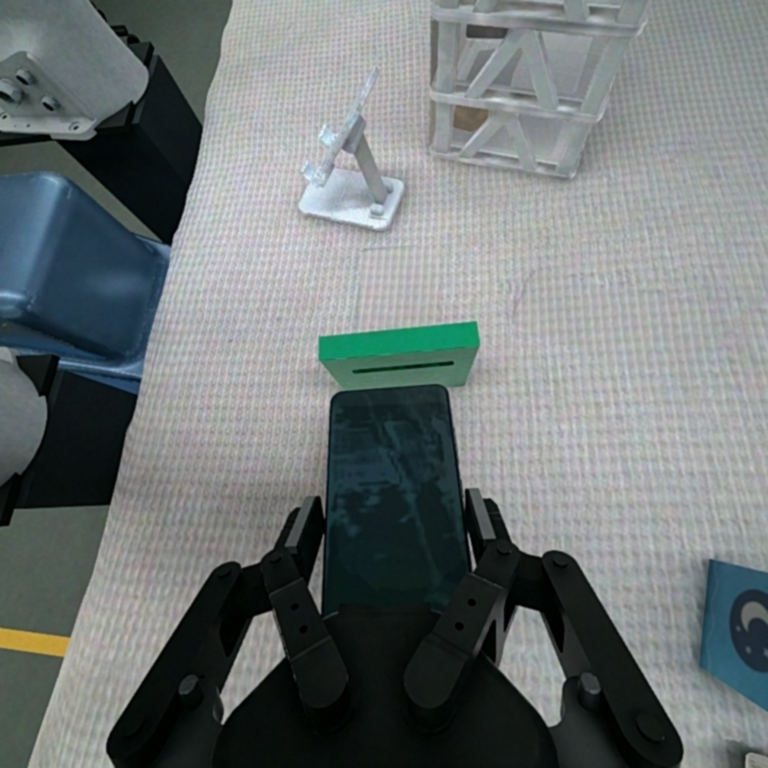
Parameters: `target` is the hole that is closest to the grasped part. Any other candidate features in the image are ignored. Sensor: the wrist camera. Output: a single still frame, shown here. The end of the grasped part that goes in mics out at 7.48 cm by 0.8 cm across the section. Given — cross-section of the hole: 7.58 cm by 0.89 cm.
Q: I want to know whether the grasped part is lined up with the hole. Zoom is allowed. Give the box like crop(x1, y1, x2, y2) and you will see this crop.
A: crop(130, 260, 560, 690)
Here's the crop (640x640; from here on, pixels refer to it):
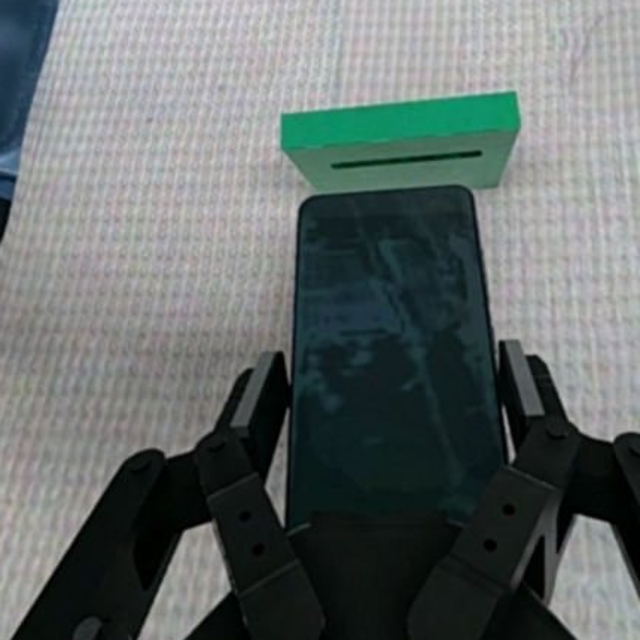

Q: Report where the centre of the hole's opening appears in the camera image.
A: (405, 160)

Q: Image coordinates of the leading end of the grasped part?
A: (384, 190)

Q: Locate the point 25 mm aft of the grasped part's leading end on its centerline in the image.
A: (387, 246)

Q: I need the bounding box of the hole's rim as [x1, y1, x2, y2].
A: [328, 150, 482, 169]

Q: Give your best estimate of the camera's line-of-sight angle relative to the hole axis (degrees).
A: 70

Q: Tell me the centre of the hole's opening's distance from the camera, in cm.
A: 25.8 cm

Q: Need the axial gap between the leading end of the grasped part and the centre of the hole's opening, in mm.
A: 24.7

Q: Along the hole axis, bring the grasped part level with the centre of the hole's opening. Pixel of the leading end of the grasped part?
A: (381, 137)

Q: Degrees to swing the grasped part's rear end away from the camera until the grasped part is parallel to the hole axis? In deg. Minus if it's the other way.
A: 10

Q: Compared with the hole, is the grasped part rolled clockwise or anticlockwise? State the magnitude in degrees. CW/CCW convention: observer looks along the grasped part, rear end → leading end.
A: 1° clockwise

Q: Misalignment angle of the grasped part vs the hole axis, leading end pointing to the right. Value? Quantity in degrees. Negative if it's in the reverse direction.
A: 1

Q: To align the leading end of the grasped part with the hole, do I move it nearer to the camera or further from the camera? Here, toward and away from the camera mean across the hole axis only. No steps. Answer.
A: further

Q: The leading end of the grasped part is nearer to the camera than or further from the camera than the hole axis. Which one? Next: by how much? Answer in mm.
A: 31.5 mm nearer
